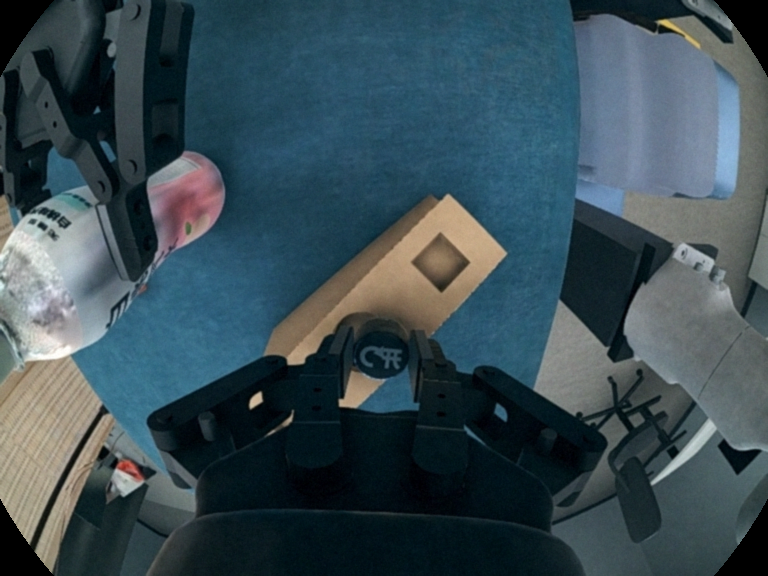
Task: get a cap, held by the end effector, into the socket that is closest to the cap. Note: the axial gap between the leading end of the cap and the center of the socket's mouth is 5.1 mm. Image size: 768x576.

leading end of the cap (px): (381, 341)
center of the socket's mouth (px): (361, 342)
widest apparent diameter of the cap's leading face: 54 px
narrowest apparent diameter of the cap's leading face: 48 px
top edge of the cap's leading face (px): (381, 316)
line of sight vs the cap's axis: 26 deg
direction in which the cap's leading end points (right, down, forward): [0.01, -0.28, 0.96]
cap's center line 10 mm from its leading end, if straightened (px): (381, 344)
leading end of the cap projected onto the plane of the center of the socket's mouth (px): (381, 339)

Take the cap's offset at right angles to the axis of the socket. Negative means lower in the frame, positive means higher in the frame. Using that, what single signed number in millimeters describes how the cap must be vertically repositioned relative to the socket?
-1.8 mm

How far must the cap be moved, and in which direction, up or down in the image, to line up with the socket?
1.8 mm down

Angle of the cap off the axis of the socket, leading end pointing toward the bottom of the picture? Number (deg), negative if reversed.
-17

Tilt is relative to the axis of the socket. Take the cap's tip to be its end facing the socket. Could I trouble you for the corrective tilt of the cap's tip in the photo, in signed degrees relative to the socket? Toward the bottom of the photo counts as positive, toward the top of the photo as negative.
+17°
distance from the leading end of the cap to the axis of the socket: 11.5 mm
